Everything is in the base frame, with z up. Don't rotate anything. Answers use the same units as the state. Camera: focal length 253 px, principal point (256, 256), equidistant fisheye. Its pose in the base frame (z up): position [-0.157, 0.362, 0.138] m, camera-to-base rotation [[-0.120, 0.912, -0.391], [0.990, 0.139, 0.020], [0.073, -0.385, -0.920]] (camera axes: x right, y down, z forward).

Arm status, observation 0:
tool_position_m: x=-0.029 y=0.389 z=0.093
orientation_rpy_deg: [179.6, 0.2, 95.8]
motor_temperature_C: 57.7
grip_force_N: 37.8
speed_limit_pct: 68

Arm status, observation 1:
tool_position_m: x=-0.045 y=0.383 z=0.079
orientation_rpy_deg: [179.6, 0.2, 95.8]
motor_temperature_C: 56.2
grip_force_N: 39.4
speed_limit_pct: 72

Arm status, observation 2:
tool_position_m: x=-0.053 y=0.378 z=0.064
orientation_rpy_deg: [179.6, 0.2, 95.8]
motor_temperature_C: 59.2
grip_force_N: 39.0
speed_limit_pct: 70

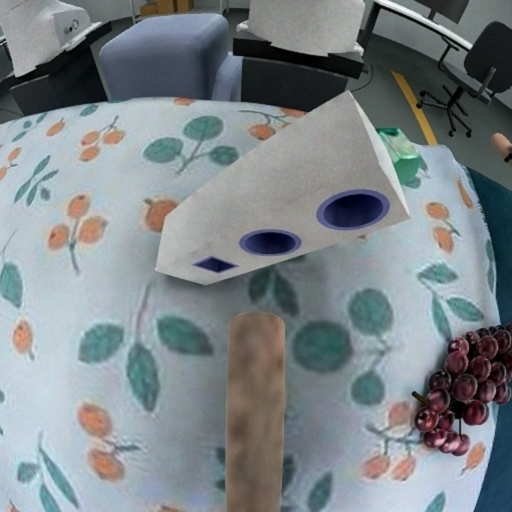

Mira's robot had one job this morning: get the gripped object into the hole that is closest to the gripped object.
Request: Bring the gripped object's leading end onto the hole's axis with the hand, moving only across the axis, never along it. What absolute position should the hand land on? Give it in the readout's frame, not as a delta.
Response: x=-0.053 y=0.383 z=0.061
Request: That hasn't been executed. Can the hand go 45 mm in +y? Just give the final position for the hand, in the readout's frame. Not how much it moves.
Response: x=-0.053 y=0.423 z=0.064
